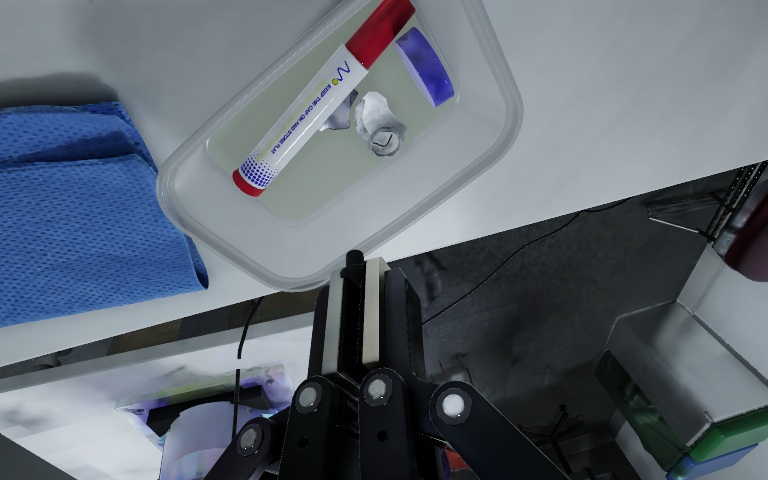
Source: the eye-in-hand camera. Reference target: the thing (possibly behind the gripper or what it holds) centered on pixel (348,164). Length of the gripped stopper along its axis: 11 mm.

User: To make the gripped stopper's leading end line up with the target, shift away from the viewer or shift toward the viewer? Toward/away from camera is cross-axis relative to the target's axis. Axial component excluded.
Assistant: away
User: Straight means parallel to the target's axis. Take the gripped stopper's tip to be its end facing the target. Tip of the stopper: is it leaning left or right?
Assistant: Right.
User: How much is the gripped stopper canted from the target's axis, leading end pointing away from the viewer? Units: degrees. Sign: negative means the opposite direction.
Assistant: -11
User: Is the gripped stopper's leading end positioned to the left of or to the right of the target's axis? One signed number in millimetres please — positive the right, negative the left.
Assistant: -7.8
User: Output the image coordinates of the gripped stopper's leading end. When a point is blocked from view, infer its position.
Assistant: (354, 253)
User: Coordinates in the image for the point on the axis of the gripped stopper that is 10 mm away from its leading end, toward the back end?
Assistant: (355, 278)
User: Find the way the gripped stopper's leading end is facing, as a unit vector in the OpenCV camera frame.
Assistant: [-0.09, -0.78, 0.62]
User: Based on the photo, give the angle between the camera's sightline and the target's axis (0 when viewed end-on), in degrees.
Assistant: 29
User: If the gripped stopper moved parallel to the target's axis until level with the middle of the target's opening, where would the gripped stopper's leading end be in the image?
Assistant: (330, 158)
